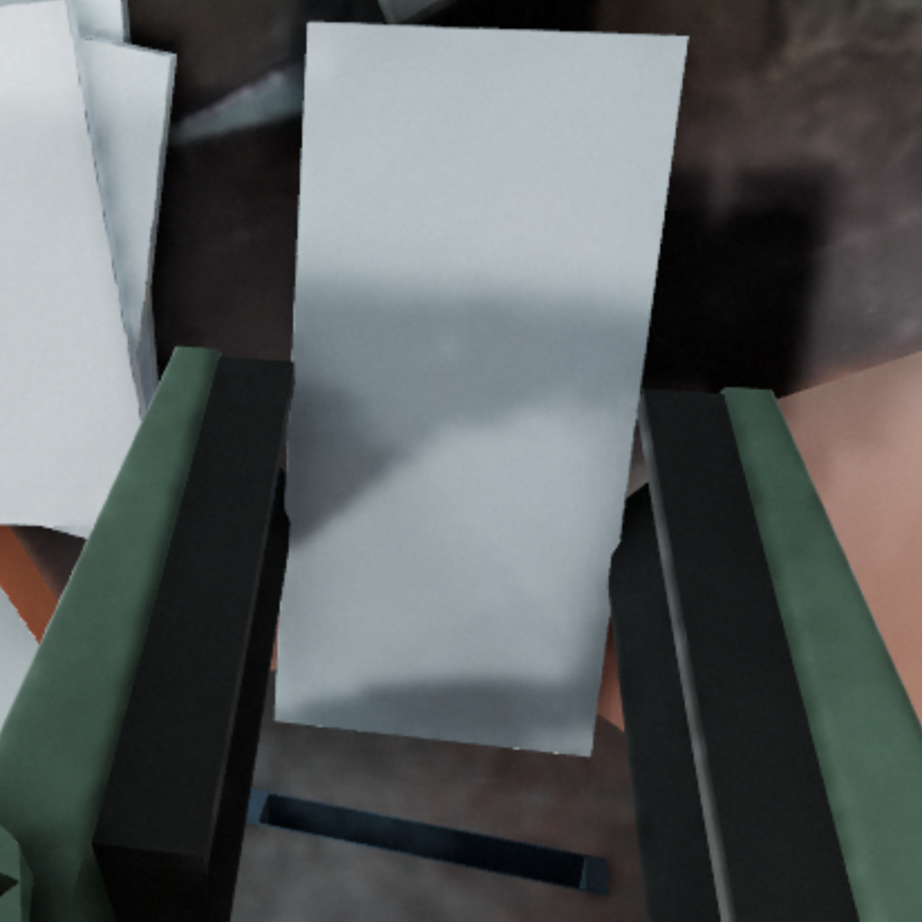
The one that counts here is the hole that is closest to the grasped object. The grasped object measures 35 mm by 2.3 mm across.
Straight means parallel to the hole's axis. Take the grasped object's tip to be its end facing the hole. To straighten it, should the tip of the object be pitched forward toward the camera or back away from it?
The tip should be pitched back away from the camera.
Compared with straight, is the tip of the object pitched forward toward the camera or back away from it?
The tip is pitched forward toward the camera.
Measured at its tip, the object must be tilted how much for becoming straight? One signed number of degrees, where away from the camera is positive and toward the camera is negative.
+10°
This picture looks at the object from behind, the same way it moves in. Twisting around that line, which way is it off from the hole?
Counterclockwise.
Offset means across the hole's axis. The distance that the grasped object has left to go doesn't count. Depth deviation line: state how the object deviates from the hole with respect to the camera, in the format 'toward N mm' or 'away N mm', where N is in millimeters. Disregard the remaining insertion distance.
away 2.3 mm
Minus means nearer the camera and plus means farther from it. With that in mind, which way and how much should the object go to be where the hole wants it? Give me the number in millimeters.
-2.3 mm
